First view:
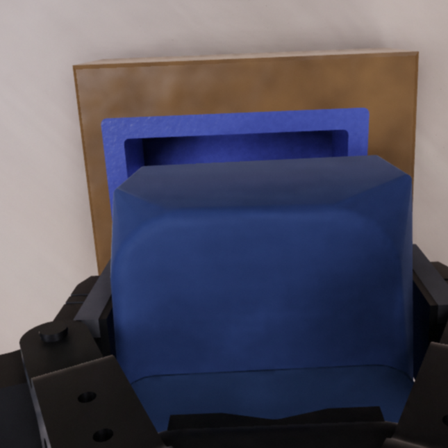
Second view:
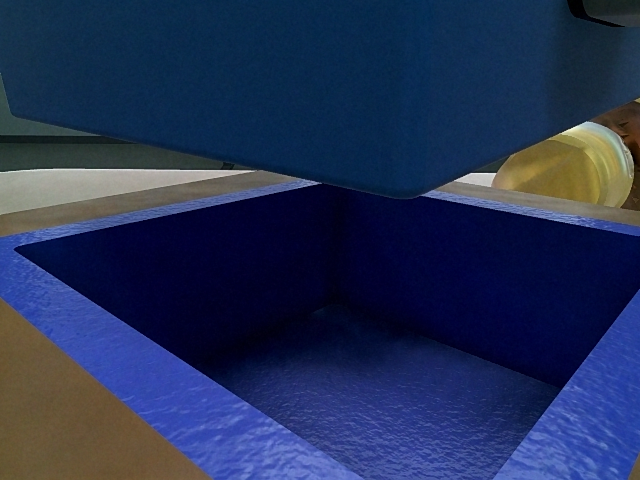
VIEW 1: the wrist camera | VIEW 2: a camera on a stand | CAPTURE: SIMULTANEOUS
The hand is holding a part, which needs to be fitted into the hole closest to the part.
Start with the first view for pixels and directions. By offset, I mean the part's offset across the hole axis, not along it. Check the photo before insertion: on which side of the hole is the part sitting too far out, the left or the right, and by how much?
The right, 6.3 mm
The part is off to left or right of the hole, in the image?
Right
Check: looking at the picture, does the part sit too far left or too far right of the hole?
Too far right
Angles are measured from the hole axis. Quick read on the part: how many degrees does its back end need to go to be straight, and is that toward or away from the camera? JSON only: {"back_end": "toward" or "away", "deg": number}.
{"back_end": "away", "deg": 4}
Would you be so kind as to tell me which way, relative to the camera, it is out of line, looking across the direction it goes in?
Away from the camera
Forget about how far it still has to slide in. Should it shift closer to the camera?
Yes
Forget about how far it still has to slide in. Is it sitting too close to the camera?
No
